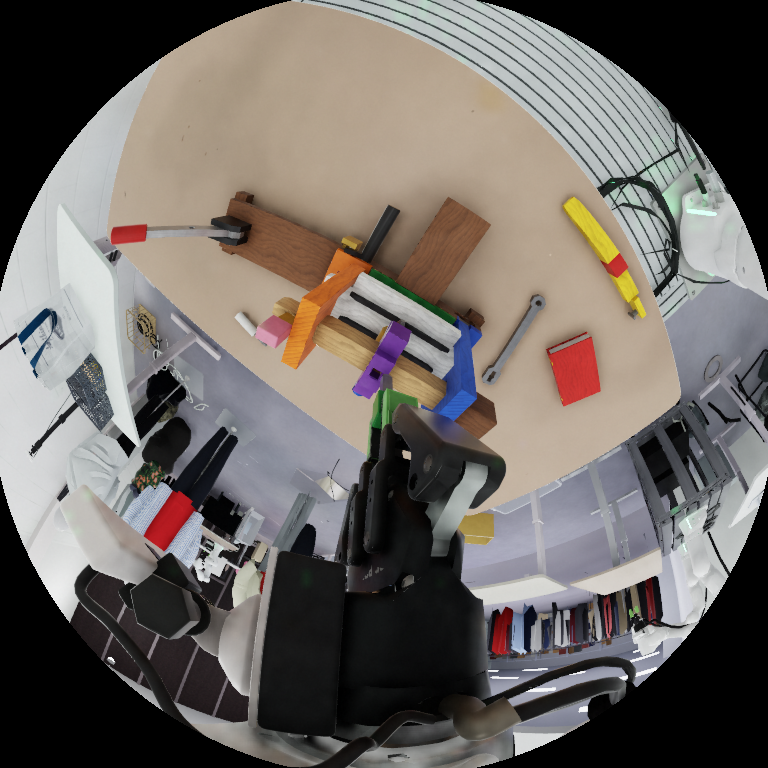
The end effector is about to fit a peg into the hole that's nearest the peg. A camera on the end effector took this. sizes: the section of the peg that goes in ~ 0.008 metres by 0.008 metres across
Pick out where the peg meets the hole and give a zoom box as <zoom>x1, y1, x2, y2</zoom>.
<zoom>340, 340, 440, 440</zoom>
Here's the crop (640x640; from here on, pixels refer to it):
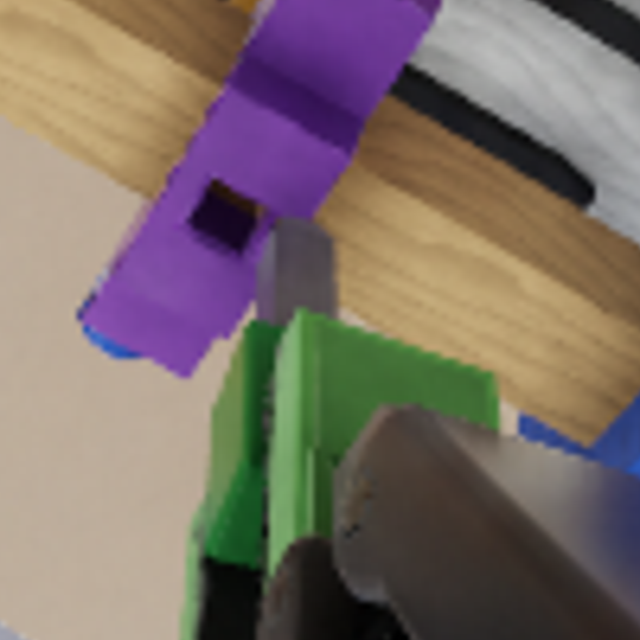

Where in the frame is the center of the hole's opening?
(226, 220)

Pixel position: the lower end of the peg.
(295, 233)

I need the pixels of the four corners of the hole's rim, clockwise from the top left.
(210, 178), (274, 213), (241, 262), (179, 227)

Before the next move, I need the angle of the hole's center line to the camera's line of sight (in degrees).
37.2 degrees

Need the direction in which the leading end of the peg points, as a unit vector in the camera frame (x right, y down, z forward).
[0.01, -0.61, 0.80]

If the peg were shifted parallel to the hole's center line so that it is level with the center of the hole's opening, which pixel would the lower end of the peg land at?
(301, 217)

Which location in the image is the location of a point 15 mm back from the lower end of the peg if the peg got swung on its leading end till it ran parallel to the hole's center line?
(270, 304)

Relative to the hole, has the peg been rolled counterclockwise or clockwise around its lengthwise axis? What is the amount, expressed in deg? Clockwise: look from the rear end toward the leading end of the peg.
Can't tell exactly from this view: probably between 3.0 degrees counterclockwise and 33.0 degrees counterclockwise. I'd look again from closer, or from another side.

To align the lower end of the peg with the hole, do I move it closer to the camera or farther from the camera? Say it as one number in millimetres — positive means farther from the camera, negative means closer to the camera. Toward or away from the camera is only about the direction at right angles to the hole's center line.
4.7

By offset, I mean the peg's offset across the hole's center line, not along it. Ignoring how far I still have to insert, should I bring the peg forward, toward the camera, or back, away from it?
I should bring it back.

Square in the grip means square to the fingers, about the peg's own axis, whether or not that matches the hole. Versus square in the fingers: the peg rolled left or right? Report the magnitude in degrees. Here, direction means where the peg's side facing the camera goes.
Hard to tell from this view: probably between 26.0 degrees left and 4.0 degrees right. A closer look or another angle would help.

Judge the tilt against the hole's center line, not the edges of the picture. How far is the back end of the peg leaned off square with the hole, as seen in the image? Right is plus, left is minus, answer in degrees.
11.2°

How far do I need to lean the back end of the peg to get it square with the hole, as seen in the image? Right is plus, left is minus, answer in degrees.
-11.2°

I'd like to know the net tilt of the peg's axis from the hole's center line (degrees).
11.6 degrees
